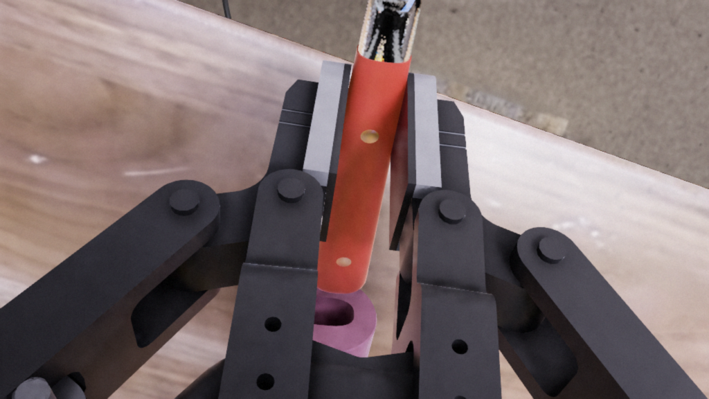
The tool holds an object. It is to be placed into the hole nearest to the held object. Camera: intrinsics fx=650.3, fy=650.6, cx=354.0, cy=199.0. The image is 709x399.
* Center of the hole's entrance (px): [324, 310]
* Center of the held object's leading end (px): [336, 286]
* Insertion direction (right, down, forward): [-0.17, 0.80, 0.57]
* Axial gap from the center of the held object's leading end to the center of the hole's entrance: 6.4 mm
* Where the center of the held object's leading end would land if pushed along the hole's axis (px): [333, 300]
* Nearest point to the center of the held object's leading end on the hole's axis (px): [327, 296]
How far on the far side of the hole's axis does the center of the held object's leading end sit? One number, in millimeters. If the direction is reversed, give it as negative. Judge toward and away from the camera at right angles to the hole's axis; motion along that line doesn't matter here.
5.3
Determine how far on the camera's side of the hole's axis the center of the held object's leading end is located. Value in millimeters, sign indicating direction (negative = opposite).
-5.3
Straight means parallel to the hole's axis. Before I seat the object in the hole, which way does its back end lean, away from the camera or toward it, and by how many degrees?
Toward the camera, by 11 degrees.
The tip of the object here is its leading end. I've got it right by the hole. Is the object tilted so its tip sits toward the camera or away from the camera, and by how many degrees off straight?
Tip away from the camera, 11°
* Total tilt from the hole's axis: 11 degrees
